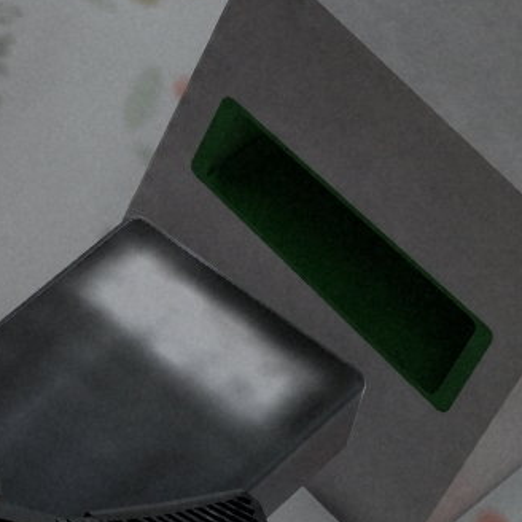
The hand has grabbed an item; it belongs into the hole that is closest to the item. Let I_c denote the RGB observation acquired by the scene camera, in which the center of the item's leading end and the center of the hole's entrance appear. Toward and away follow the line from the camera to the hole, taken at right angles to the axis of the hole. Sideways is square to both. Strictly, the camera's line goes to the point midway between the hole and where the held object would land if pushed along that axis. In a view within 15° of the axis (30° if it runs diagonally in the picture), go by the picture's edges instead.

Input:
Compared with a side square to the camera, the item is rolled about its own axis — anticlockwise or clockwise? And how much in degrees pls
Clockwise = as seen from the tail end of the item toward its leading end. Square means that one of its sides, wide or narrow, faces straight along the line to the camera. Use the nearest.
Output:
Anticlockwise, 21°
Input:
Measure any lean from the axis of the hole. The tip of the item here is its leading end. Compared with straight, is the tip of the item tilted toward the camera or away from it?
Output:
The tip is tilted 2° toward the camera.
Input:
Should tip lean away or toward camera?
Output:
away
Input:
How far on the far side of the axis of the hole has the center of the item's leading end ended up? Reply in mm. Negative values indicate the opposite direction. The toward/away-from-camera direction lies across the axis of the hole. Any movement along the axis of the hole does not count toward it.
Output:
0
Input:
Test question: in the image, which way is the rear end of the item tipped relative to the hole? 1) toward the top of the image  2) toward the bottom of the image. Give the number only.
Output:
2
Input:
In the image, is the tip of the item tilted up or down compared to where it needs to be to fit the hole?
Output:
up
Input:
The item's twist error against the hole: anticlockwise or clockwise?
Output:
The twist error is anticlockwise.
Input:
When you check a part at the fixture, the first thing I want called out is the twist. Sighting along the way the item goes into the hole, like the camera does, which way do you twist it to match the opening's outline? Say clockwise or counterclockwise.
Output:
clockwise
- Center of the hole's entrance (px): (338, 249)
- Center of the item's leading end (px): (245, 320)
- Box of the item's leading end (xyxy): [126, 217, 368, 431]
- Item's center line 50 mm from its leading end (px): (56, 482)
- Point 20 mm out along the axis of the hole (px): (265, 303)
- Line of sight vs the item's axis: 56°
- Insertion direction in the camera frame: [0.65, -0.46, 0.61]
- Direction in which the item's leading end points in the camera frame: [0.62, -0.52, 0.58]
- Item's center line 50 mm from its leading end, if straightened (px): (49, 464)
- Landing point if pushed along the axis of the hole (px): (338, 251)
